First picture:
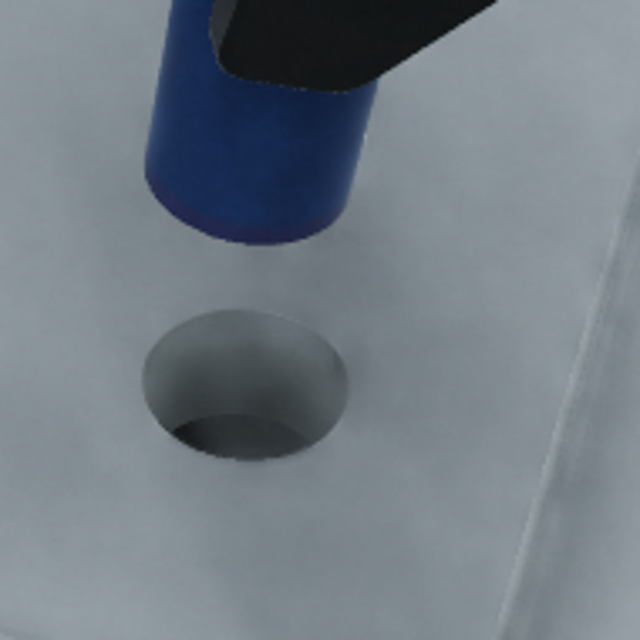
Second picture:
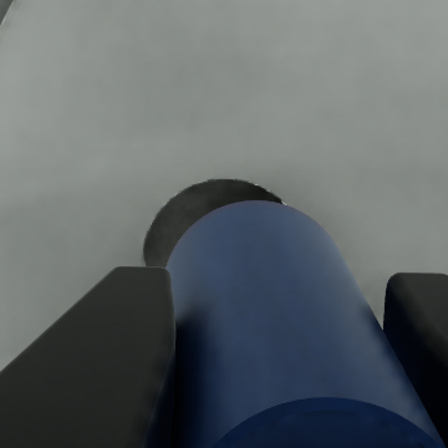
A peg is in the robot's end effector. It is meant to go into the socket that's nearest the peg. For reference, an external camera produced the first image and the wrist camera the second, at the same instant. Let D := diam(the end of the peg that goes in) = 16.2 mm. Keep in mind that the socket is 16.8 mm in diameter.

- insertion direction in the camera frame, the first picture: [0.09, 0.68, 0.73]
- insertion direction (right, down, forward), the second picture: [0.02, 0.05, 1.00]
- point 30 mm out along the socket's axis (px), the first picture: (265, 116)
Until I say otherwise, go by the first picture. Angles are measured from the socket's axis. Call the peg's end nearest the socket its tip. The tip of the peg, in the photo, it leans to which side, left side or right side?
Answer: left
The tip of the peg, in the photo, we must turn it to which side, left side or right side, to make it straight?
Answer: right
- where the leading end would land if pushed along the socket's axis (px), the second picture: (239, 254)
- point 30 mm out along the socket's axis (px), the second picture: (245, 316)
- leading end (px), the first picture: (245, 178)
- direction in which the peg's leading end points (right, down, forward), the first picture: [-0.02, 0.70, 0.72]
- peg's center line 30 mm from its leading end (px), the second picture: (295, 414)
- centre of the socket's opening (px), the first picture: (245, 381)
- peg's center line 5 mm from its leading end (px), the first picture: (256, 130)
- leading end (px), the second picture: (255, 290)
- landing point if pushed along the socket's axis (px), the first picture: (232, 370)
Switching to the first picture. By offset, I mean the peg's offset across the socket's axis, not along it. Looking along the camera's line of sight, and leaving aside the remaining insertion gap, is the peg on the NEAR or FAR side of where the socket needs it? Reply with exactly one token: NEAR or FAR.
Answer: FAR
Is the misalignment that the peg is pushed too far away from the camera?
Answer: Yes
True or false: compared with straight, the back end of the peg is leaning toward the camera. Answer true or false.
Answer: false
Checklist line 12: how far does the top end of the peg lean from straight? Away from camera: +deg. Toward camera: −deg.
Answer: 2°
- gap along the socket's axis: 22.3 mm
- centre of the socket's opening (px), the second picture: (225, 262)
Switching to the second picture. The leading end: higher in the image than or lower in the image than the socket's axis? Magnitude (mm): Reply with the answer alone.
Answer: higher, 0.8 mm
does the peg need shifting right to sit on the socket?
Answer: no
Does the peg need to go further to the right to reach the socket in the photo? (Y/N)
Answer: N
